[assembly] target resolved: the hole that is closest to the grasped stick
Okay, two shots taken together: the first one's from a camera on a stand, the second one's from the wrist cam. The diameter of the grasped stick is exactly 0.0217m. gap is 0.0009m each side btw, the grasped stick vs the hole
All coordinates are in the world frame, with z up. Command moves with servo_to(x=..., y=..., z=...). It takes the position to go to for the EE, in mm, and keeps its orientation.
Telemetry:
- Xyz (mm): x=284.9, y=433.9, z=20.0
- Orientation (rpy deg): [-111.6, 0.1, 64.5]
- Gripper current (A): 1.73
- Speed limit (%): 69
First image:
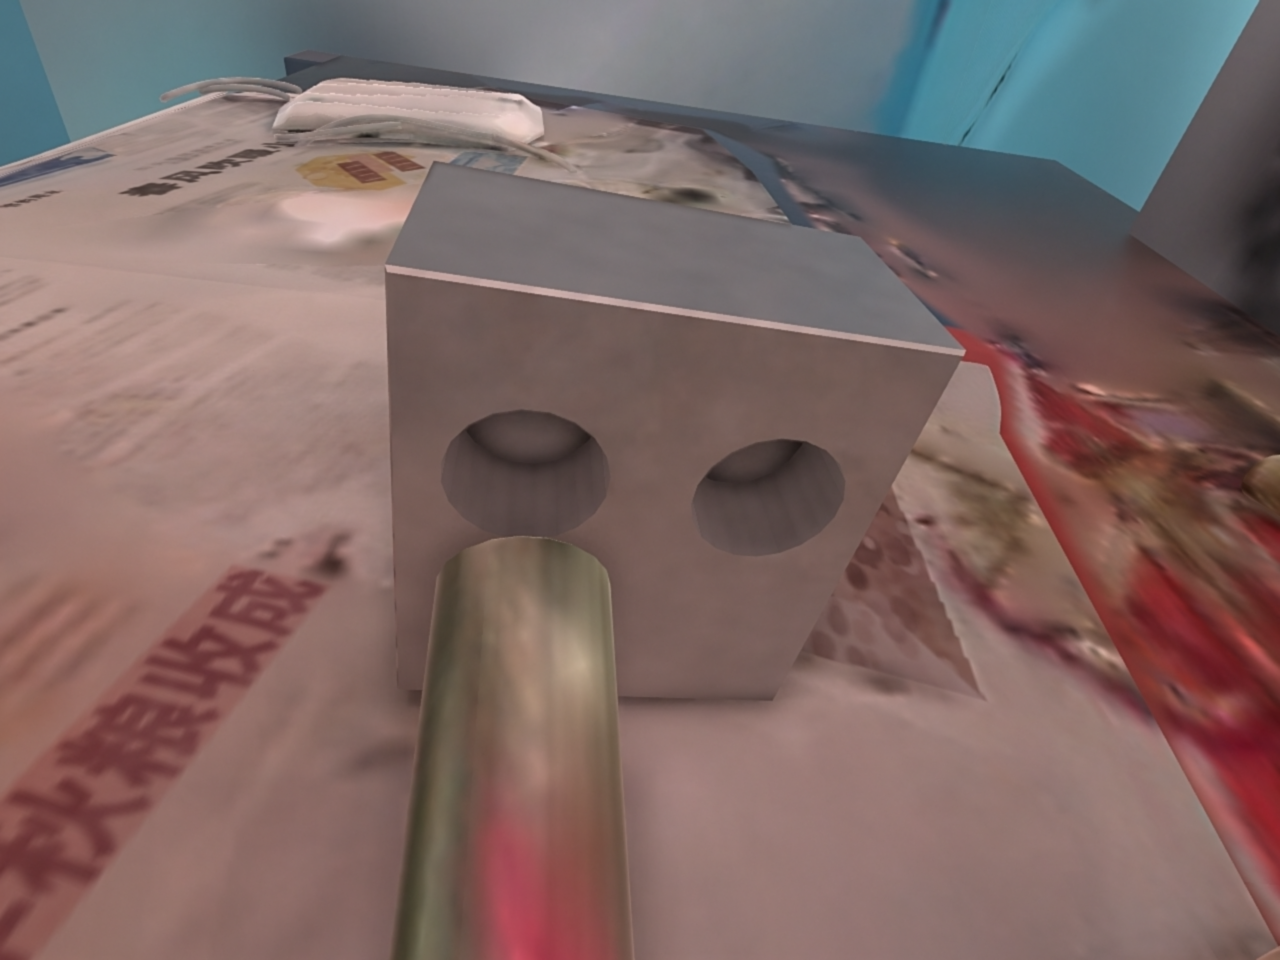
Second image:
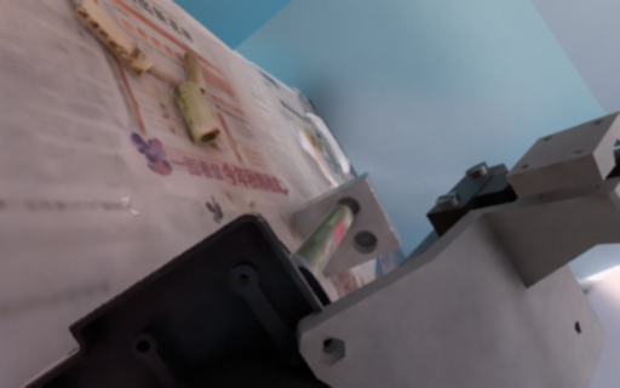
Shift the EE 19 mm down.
servo_to(x=284.9, y=433.9, z=1.0)

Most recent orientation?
[-111.6, 0.1, 64.5]
